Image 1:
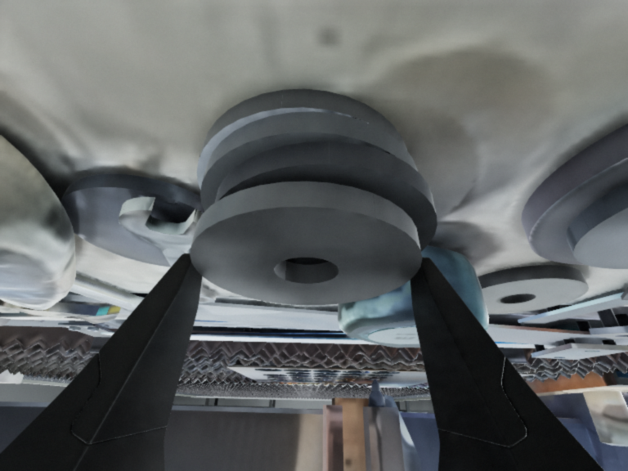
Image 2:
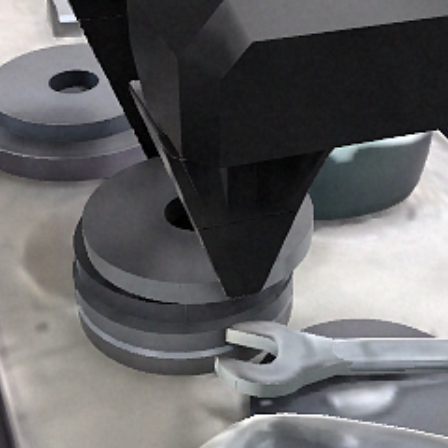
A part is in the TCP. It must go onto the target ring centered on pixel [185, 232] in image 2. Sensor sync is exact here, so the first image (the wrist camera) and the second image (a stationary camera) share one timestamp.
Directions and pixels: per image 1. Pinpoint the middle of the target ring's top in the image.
(322, 239)
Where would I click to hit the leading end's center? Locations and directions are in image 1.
(307, 251)
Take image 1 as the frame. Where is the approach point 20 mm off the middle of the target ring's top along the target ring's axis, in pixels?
(322, 295)
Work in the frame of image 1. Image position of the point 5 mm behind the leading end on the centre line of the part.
(306, 264)
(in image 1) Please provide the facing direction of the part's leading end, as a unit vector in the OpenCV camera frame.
[0.01, -0.86, 0.51]
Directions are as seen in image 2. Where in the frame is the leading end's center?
(199, 231)
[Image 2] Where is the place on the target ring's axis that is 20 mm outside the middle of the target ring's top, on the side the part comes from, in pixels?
(181, 178)
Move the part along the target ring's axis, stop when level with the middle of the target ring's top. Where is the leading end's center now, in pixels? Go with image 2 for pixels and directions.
(199, 239)
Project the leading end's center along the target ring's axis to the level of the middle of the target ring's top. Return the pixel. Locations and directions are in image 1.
(307, 243)
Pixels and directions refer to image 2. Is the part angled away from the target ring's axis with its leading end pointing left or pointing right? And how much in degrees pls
1° right
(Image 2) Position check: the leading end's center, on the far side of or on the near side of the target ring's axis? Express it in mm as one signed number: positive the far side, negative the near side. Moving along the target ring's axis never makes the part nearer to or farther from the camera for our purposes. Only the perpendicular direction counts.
-4
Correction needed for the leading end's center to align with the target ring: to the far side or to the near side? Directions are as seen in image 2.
far side
